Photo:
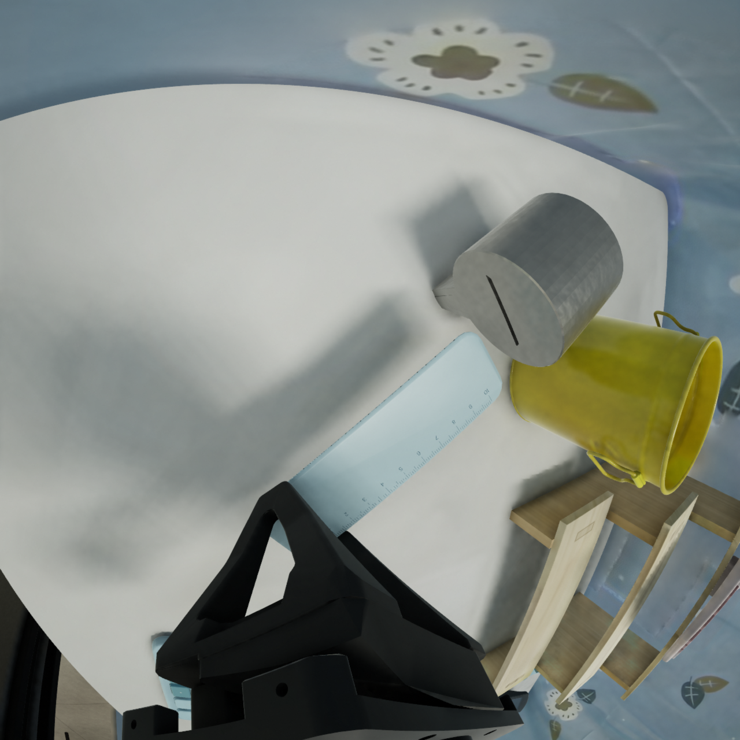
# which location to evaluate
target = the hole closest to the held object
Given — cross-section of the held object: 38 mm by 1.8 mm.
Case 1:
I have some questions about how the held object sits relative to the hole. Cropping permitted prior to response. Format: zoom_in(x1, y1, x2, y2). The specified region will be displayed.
zoom_in(190, 210, 590, 610)
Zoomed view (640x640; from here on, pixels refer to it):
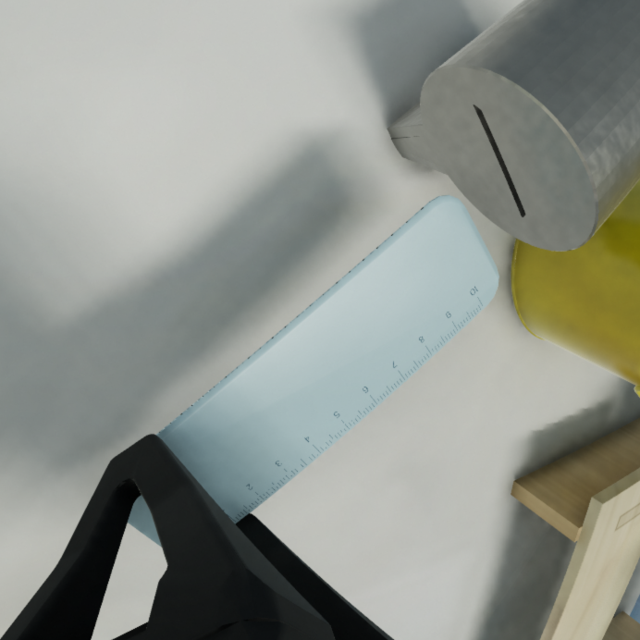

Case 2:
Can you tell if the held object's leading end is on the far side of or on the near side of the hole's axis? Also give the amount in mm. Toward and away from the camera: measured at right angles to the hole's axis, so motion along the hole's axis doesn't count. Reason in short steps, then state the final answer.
Leading end at [482, 237], hole at [502, 164]
Gap along the axis ≈ 17.9 mm
Pushed straight in, it lands at [522, 197]
Its miss has a component of 8.3 px to the far side
Scale that way ≈ 1.81 px/mm
Offset = 8.3 / 1.81 = 4.6 mm
So: far side, 4.6 mm

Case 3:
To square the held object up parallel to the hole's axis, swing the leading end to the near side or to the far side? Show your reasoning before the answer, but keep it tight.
Leading end at [482, 237]
50 mm back along its center line: [344, 362]
If it were straight, that would be at [348, 365]
The difference has a component of 1.9 px to the far side
At about 0.55 px/mm, that's 1.9 / 0.55 = 3.5 mm
Its back end leans asin(3.5 / 50) = 4° that way, so its leading end points to the near side
So: far side

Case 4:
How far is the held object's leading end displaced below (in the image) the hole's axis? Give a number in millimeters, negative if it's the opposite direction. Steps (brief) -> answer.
Leading end at [482, 237], hole at [502, 164]
Gap along the axis ≈ 17.9 mm
Pushed straight in, it lands at [522, 197]
Its miss has a component of 38.0 px toward the bottom of the picture
Scale that way ≈ 3.6 px/mm
Offset = 38.0 / 3.6 = 10.6 mm
So: 10.6

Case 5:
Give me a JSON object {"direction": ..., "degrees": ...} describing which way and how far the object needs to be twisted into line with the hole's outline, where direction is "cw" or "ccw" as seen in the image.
{"direction": "cw", "degrees": 2}

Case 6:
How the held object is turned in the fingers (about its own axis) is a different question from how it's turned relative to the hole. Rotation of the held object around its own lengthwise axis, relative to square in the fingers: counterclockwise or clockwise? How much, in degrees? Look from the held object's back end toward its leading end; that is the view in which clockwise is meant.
counterclockwise, 2°

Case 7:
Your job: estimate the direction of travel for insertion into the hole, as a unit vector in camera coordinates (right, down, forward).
[0.75, -0.64, 0.18]

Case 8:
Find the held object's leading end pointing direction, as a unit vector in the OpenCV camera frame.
[0.76, -0.64, 0.11]

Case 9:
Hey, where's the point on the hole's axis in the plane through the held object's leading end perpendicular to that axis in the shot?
[460, 204]
